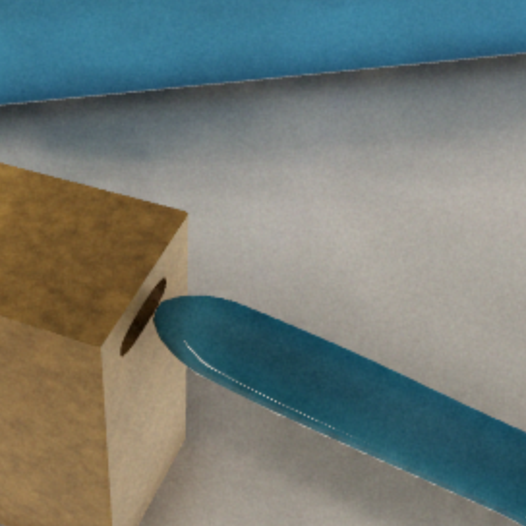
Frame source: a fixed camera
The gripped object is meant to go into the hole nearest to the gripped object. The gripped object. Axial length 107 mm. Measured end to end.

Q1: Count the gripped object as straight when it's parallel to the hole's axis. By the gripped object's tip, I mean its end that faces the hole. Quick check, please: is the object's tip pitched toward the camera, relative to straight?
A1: Yes
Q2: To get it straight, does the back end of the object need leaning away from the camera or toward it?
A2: Toward the camera
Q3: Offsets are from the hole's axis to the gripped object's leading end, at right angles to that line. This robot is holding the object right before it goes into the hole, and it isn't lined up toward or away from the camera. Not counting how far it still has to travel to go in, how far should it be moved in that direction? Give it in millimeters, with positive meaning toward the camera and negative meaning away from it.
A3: +1.3 mm
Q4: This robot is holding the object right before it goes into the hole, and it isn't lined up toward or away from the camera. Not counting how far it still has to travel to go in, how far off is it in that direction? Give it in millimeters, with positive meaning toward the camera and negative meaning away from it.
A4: -1.3 mm
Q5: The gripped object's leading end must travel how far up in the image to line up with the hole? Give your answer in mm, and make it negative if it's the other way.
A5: -1.2
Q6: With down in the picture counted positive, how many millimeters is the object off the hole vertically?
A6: -1.2 mm
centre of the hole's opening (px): (143, 315)
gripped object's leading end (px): (157, 310)
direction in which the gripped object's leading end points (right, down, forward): [-0.88, -0.40, 0.24]
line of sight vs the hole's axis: 72°
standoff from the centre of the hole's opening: 1.1 mm
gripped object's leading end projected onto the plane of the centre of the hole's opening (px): (149, 307)
